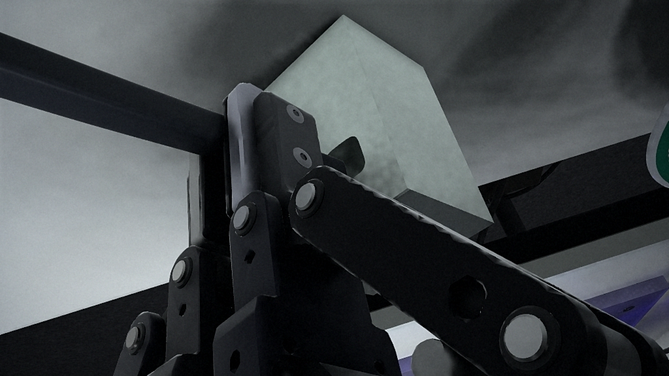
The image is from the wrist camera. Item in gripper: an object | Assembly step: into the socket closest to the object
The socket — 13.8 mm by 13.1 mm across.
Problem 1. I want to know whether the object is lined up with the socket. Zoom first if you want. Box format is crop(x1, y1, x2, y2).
crop(260, 140, 400, 280)
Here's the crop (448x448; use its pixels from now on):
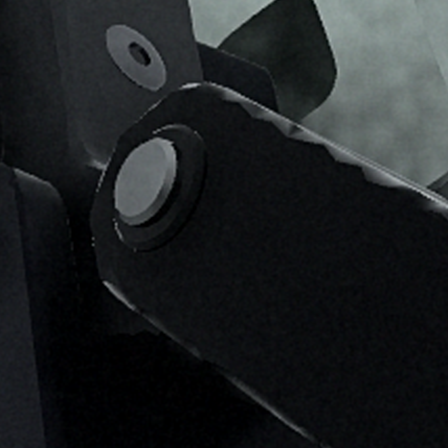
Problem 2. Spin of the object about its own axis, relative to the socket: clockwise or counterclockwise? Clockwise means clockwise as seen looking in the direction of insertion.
Clockwise
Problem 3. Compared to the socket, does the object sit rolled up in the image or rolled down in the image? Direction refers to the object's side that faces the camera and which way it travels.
Down
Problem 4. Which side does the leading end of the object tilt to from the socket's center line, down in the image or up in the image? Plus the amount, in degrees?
1° up
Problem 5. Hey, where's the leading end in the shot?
(246, 121)
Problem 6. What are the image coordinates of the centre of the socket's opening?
(270, 71)
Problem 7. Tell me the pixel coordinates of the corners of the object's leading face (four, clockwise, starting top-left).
(205, 99), (275, 60), (289, 144), (217, 182)
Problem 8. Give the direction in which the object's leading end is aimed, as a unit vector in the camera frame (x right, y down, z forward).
[0.69, 0.21, 0.69]
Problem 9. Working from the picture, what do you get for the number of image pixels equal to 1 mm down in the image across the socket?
10.9
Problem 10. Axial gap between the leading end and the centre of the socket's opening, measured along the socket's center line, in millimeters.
1.2 mm
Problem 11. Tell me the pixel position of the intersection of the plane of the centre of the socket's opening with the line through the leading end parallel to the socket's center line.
(255, 124)
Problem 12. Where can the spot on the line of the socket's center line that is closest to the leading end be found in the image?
(262, 67)
